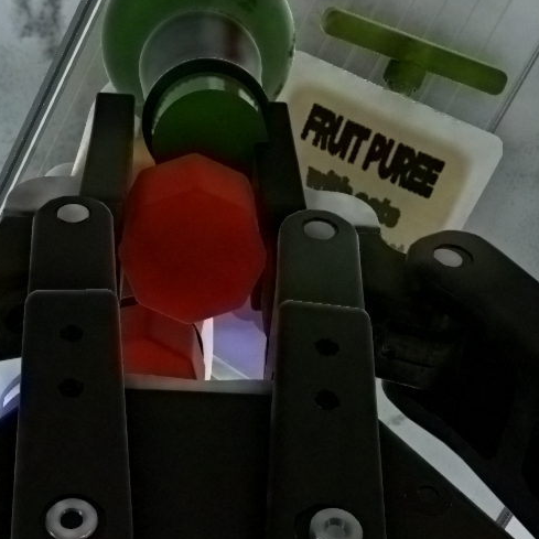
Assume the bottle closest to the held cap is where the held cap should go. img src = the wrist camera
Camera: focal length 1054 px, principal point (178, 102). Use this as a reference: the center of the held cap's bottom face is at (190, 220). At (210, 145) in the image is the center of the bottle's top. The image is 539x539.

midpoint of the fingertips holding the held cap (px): (190, 142)
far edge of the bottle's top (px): (214, 200)
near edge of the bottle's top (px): (206, 88)
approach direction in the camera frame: [-0.01, -0.26, 0.97]
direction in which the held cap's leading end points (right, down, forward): [-0.01, -0.30, 0.95]
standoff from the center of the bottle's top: 5 mm
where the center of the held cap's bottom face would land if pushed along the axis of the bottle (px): (189, 209)
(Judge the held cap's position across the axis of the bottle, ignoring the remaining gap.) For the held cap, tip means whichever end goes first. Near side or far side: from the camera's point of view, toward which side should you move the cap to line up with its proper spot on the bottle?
Near side
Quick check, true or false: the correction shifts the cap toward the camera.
True
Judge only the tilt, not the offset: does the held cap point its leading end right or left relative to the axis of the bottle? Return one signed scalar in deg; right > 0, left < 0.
0
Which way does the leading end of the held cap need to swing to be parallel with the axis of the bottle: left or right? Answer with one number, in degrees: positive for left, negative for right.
0
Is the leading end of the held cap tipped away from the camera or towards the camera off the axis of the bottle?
towards
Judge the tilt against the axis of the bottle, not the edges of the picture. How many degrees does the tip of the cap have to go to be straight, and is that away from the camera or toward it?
3°, away from the camera
